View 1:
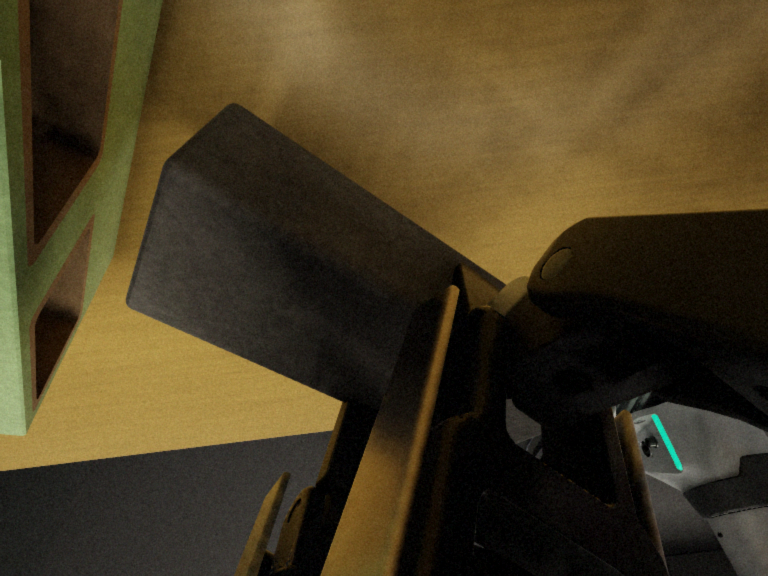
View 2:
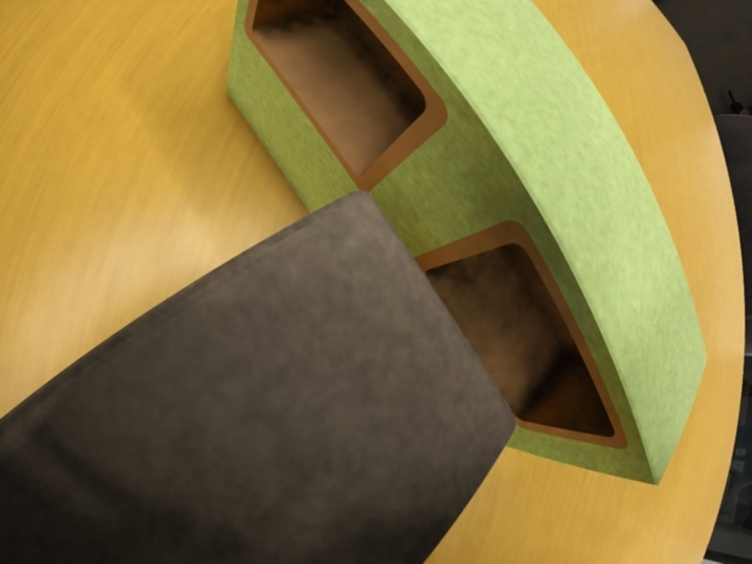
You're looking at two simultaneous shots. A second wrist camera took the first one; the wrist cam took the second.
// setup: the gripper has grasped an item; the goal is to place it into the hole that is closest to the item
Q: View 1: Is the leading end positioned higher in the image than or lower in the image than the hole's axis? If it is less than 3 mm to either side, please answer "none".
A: lower
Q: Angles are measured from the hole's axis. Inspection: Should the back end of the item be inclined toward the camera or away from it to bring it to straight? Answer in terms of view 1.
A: The back end should be inclined 9° away from the camera.
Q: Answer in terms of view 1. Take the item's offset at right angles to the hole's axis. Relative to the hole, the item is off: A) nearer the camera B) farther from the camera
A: B
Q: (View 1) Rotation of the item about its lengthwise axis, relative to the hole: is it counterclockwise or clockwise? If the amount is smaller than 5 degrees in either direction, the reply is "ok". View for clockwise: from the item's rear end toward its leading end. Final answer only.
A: ok
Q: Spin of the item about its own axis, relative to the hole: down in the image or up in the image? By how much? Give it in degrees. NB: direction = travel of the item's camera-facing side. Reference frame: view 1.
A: 0 degrees
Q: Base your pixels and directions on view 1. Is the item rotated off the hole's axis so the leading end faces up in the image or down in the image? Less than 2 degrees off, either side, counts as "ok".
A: up
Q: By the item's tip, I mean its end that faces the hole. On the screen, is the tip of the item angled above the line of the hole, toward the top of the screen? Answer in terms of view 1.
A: Yes
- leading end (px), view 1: [173, 206]
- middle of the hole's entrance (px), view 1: [78, 94]
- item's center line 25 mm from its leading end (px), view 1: [269, 257]
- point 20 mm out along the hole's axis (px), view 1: [199, 147]
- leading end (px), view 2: [398, 329]
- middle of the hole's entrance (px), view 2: [521, 354]
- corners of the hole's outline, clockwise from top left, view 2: [422, 271], [520, 239], [617, 438], [517, 419]
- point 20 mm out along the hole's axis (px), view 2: [463, 420]
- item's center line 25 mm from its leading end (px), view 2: [303, 420]
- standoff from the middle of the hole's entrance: 18.5 mm
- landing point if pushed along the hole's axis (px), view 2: [459, 275]
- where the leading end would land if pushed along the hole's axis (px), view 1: [80, 172]
